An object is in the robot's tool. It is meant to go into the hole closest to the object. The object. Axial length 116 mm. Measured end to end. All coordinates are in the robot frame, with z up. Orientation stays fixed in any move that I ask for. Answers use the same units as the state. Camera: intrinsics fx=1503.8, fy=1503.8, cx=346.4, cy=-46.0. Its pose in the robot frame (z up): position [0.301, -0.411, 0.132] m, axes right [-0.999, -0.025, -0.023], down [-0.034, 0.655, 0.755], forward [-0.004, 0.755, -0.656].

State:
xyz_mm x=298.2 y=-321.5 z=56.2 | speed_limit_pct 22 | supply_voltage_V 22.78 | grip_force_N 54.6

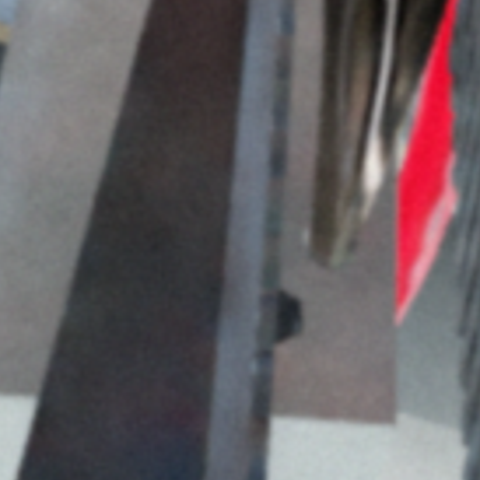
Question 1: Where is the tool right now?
x=298.2 y=-321.5 z=56.2
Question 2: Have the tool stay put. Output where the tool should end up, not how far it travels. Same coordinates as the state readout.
x=298.2 y=-321.5 z=56.2
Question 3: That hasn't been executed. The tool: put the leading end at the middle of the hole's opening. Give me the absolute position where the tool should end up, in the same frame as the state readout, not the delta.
x=304.8 y=-302.3 z=53.9
